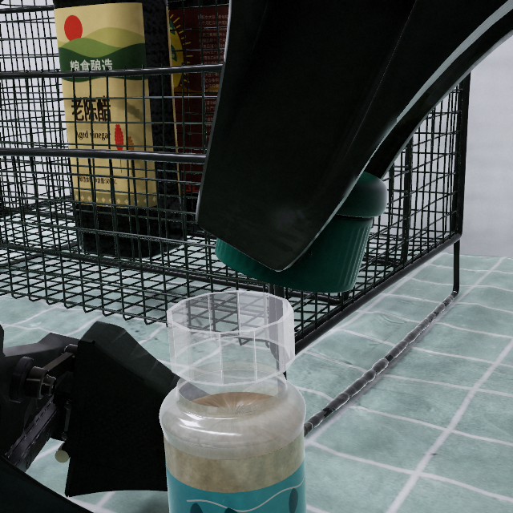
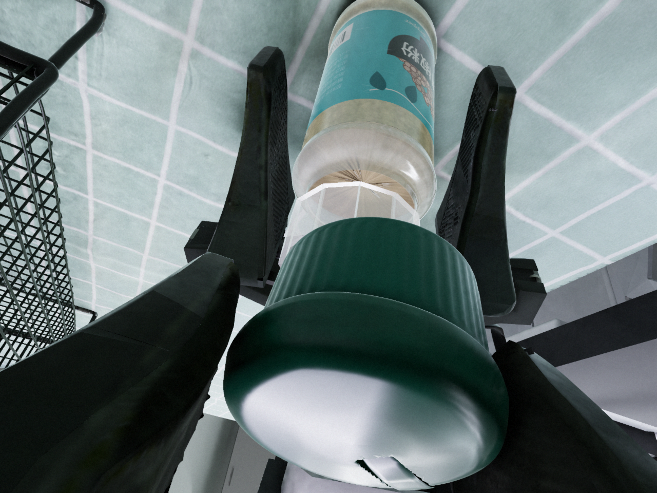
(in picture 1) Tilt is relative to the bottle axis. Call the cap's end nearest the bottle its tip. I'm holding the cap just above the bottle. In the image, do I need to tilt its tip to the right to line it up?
Yes

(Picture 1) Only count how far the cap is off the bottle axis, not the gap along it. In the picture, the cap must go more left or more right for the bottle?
More left

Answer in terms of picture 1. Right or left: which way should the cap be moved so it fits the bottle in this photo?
left

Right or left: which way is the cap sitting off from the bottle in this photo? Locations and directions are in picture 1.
right

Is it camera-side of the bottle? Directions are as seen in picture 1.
Yes.
